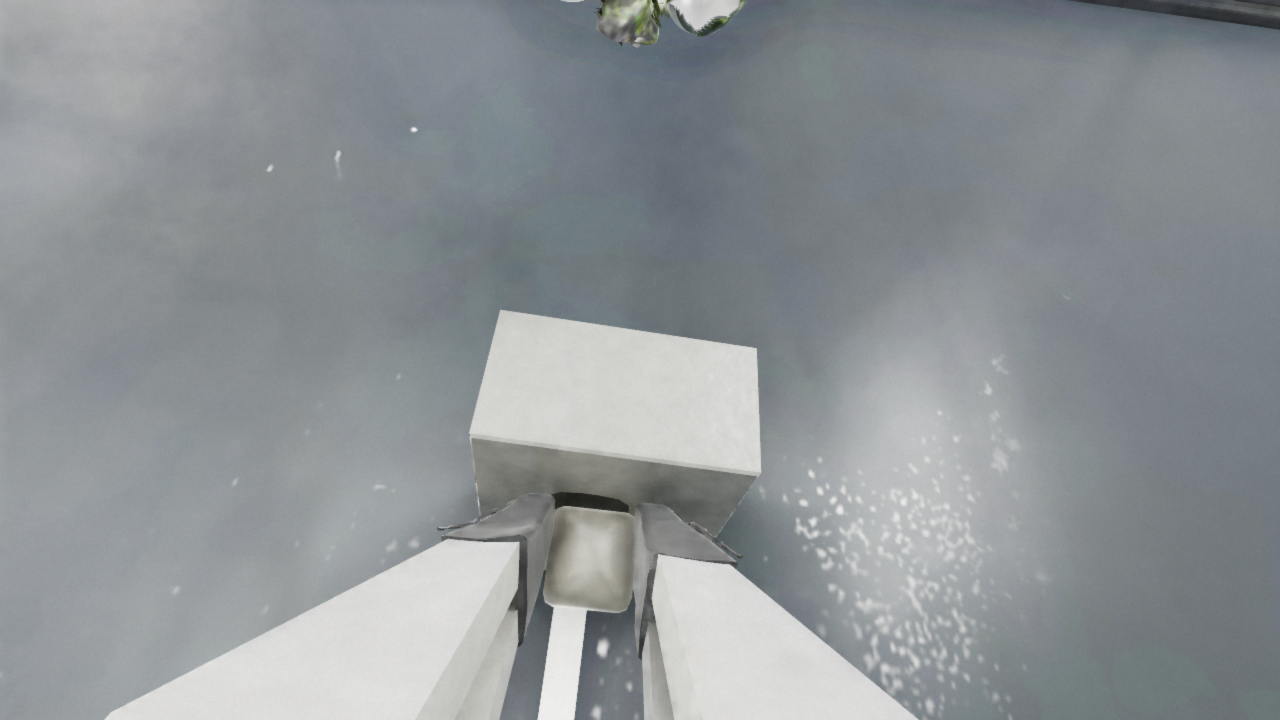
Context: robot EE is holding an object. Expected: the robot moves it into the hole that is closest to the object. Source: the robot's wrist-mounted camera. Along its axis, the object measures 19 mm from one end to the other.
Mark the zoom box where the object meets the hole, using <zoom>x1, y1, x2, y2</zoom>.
<zoom>510, 430, 690, 610</zoom>
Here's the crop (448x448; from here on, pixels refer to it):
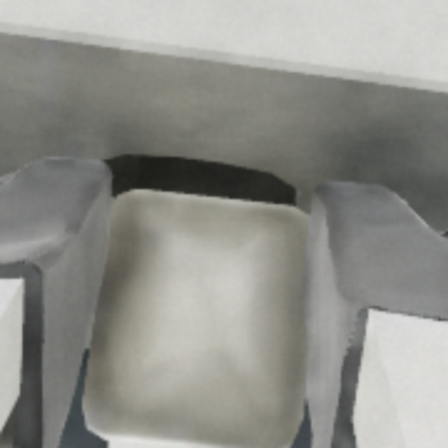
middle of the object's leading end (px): [213, 205]
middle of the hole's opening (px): [192, 188]
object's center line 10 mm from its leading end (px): [201, 324]
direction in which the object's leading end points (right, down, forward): [0.06, -0.84, 0.54]
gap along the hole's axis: 1.4 mm
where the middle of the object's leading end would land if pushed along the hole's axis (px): [215, 189]
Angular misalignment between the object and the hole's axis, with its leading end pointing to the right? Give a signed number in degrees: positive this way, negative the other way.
-1
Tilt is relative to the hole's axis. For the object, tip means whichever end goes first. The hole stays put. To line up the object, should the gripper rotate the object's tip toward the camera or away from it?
Rotate the tip 3° away from the camera.
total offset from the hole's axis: 1.9 mm
